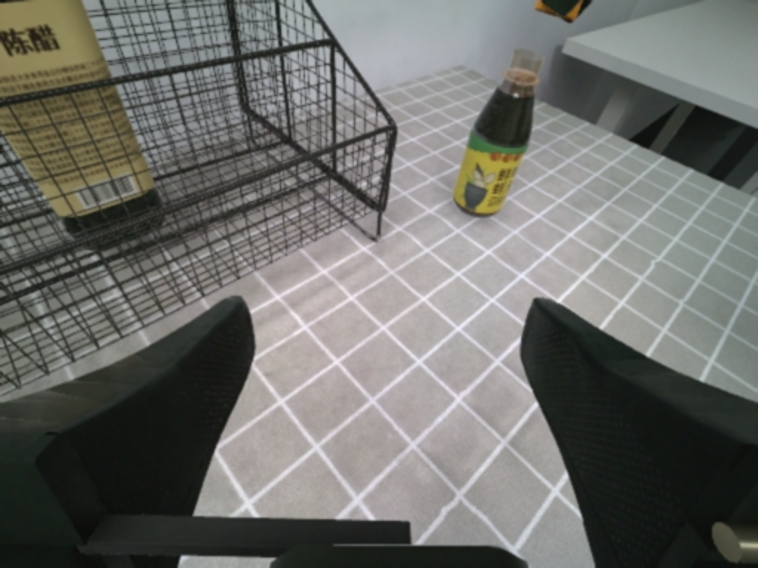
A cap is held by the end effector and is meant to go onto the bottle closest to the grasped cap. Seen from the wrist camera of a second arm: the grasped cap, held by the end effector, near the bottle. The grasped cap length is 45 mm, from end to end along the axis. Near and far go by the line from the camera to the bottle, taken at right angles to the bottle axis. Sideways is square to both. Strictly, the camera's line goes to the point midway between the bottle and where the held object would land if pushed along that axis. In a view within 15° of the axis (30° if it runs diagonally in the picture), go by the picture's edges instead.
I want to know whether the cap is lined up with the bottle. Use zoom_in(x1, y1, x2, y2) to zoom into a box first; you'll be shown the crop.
zoom_in(460, 0, 610, 150)
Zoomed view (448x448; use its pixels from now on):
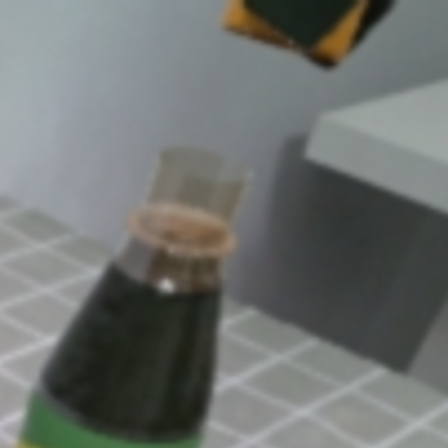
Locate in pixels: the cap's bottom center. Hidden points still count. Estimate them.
(280, 43)
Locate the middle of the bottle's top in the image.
(184, 220)
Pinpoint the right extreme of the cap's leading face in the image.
(342, 61)
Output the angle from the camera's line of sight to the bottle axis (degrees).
73
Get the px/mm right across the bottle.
3.6
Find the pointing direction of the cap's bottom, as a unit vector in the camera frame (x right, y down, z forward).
[-0.23, 0.78, 0.58]
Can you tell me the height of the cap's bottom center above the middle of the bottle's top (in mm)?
43.8
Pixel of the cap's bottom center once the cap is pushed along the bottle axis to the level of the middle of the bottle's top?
(210, 229)
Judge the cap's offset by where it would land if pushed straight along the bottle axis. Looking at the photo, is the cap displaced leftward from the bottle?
No
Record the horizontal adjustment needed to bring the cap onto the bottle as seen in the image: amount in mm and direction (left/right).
7.5 mm left
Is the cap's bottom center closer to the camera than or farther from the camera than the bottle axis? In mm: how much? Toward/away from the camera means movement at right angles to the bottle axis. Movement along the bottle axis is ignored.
Can't tell exactly from this view: probably between 7.0 mm closer and 8.0 mm farther. A closer look or another angle would help.
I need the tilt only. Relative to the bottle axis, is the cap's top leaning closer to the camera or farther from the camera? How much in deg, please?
14° farther
